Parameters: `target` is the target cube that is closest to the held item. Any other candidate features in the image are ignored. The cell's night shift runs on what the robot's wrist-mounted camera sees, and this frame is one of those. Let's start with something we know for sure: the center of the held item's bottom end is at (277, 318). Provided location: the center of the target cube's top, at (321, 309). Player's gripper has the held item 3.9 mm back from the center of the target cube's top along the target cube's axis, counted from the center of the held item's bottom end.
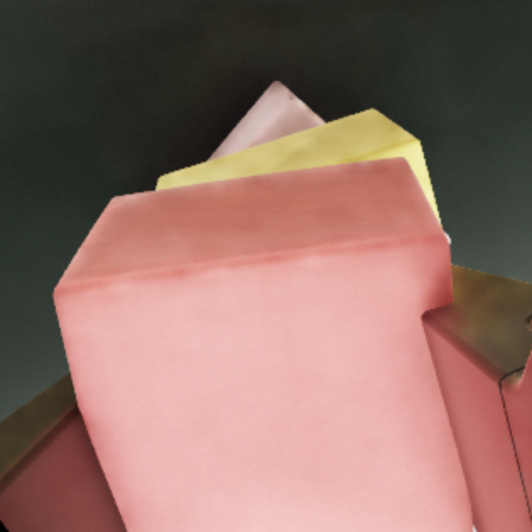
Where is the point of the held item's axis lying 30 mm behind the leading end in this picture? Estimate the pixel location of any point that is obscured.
(275, 425)
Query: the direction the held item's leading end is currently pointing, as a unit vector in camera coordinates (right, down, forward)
[0.02, -0.38, 0.93]
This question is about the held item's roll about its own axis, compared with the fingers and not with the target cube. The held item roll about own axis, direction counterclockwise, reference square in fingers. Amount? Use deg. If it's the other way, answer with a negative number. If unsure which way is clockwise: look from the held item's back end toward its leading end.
-9
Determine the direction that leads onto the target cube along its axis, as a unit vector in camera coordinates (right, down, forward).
[-0.05, -0.32, 0.95]
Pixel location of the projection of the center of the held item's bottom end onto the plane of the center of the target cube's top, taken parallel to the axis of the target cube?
(275, 309)
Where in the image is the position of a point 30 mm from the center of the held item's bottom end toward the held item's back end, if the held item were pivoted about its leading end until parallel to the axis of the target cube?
(297, 408)
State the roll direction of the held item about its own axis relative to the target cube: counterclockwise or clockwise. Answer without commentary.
clockwise
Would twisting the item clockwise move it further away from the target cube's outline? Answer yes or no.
Yes
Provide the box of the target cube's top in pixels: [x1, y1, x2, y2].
[144, 134, 486, 469]
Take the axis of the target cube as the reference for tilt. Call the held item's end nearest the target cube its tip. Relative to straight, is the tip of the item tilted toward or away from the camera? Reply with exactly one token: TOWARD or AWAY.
TOWARD
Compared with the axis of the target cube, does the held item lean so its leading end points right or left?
right
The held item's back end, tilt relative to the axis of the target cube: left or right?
left
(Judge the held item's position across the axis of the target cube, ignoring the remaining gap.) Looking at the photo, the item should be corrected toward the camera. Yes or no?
No
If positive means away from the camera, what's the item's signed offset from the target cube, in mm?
-2 mm
